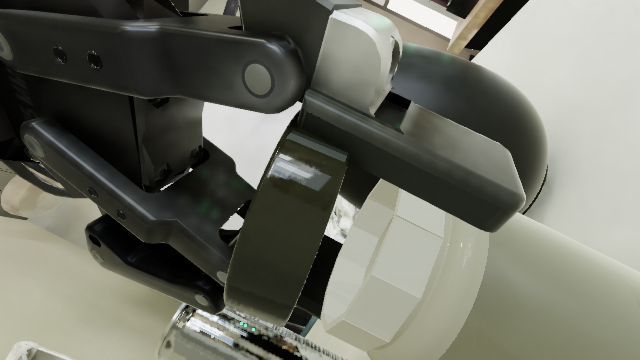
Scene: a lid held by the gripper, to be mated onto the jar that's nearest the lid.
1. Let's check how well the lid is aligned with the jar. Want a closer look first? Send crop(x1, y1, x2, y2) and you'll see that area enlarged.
crop(170, 20, 510, 360)
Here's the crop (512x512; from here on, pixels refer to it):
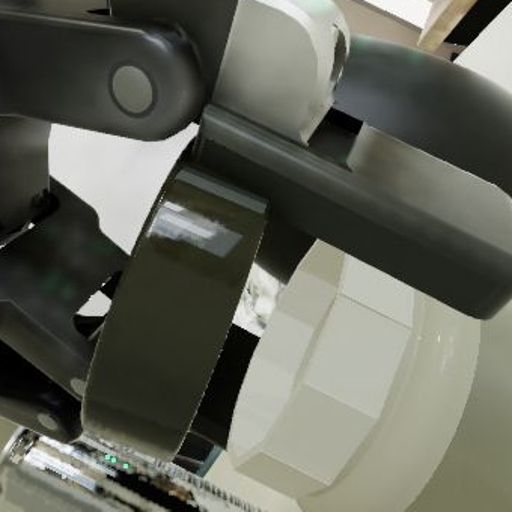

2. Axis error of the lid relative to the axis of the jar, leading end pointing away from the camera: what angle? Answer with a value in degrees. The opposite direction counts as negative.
0

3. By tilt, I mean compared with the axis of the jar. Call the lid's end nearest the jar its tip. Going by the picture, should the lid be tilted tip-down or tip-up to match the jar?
tip-down

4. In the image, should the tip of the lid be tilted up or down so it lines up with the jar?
down

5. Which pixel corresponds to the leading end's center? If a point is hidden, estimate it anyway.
[225, 303]

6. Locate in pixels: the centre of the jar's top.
[284, 333]

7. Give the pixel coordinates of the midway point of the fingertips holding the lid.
[411, 370]

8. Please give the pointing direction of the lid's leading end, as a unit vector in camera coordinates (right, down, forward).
[0.94, 0.35, 0.01]

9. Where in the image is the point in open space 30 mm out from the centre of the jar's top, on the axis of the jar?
[103, 244]

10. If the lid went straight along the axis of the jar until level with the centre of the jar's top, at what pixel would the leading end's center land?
[285, 332]
